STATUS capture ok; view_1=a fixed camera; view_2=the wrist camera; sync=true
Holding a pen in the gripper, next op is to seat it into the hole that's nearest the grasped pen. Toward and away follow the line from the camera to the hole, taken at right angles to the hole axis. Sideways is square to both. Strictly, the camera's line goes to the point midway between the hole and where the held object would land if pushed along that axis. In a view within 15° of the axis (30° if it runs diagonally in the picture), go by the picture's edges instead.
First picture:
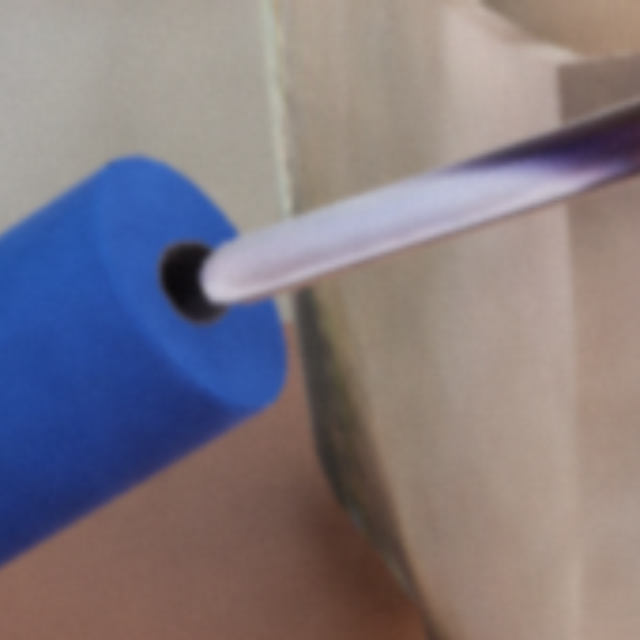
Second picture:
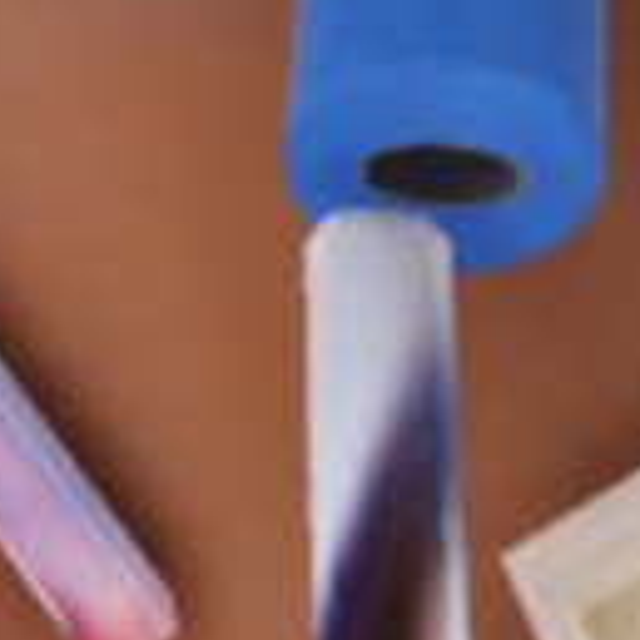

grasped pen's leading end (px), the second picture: (376, 219)
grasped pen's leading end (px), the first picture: (216, 279)
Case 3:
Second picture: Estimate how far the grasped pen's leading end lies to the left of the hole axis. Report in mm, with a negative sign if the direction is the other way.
4.0
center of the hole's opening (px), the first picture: (196, 281)
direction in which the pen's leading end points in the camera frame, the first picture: [-0.90, 0.27, 0.35]
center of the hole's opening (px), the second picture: (442, 174)
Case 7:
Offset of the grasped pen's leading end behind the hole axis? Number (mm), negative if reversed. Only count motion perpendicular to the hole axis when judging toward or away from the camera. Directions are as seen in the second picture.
0.6
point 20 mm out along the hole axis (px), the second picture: (430, 440)
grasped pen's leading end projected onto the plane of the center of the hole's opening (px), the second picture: (379, 177)
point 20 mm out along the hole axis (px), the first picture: (420, 140)
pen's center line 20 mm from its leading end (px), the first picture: (481, 187)
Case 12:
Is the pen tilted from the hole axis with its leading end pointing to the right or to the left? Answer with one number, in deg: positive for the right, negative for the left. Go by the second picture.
-4.8
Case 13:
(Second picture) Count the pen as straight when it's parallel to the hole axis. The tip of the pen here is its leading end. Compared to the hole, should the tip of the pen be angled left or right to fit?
Right.
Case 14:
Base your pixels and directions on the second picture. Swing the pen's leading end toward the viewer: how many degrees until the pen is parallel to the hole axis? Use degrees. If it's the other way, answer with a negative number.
-12.0
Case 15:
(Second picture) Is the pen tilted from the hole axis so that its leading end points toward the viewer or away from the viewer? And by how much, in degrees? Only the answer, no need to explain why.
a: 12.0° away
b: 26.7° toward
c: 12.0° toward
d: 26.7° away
c
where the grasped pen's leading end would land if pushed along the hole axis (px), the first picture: (179, 302)
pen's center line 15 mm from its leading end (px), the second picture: (382, 442)
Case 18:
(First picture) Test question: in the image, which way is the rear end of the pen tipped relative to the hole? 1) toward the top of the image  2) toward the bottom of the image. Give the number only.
2
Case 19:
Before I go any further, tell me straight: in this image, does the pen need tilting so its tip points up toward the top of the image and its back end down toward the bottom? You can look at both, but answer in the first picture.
No
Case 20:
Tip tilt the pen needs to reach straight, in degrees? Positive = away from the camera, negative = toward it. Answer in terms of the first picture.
+5.1°
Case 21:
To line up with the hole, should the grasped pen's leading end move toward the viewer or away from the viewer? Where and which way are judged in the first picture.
away
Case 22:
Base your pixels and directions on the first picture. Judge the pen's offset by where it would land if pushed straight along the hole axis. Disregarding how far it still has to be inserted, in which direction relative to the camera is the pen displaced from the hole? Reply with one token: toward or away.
toward
